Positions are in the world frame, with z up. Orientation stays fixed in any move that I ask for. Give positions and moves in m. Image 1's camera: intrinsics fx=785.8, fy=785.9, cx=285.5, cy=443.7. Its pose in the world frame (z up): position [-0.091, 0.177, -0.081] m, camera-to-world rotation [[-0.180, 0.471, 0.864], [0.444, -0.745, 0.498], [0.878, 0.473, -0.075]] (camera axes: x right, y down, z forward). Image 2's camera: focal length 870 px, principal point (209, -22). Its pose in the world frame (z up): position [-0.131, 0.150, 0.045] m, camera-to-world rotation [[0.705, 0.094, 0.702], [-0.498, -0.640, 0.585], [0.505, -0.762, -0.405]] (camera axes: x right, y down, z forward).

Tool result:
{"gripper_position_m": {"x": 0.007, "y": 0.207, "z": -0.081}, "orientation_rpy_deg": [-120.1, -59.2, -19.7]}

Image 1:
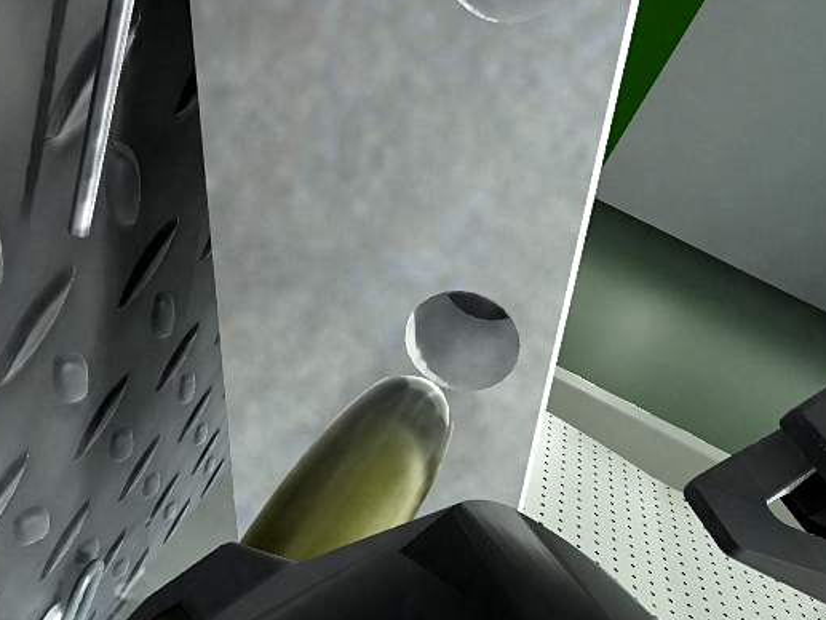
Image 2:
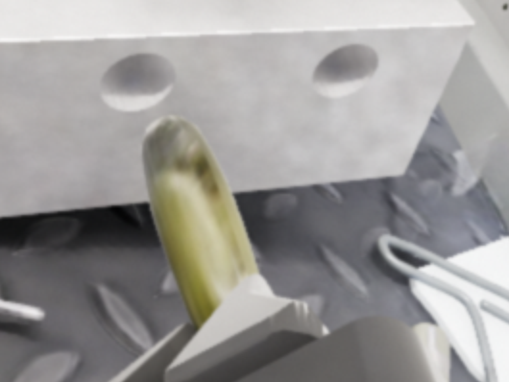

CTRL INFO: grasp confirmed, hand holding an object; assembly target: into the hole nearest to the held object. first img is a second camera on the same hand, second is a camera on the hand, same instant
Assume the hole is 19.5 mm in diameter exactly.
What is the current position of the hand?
{"x": 0.007, "y": 0.207, "z": -0.081}
